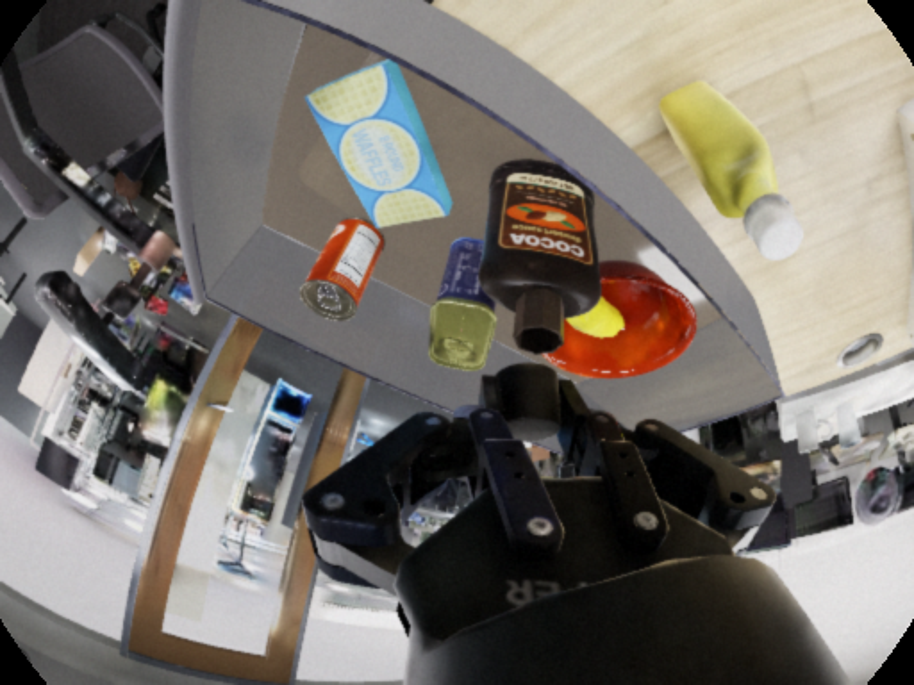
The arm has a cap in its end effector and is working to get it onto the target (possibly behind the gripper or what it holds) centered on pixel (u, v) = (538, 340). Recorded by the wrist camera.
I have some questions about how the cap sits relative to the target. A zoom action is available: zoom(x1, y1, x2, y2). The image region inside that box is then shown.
zoom(420, 280, 600, 460)
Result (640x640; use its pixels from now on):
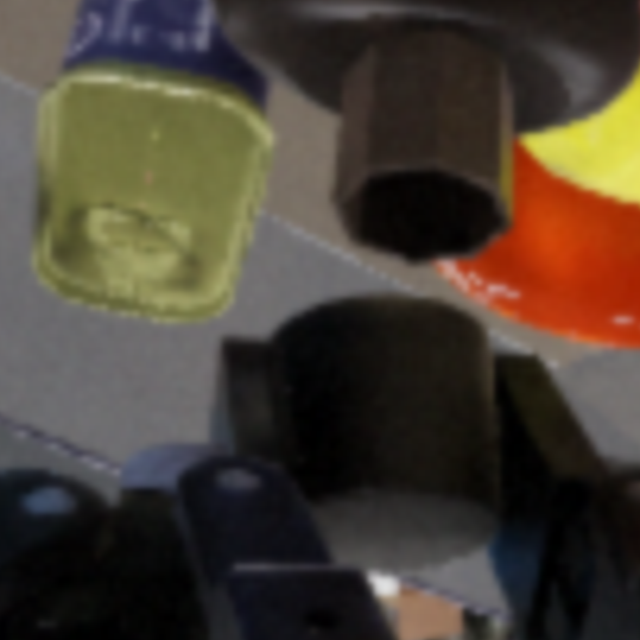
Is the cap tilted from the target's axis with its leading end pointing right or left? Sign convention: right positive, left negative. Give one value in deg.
-6.6
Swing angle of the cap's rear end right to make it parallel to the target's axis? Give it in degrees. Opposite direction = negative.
-6.6
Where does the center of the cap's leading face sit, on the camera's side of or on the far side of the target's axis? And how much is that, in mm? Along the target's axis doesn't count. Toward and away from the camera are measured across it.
4 mm to the far side
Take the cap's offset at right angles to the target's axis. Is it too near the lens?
No
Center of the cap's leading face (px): (376, 351)
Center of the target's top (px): (422, 216)
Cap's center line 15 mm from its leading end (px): (380, 455)
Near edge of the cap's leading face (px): (379, 291)
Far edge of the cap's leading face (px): (373, 403)
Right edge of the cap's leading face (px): (490, 348)
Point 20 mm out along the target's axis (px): (413, 344)
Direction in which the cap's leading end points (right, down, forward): [0.06, -0.82, 0.57]
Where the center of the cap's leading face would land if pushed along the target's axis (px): (386, 230)
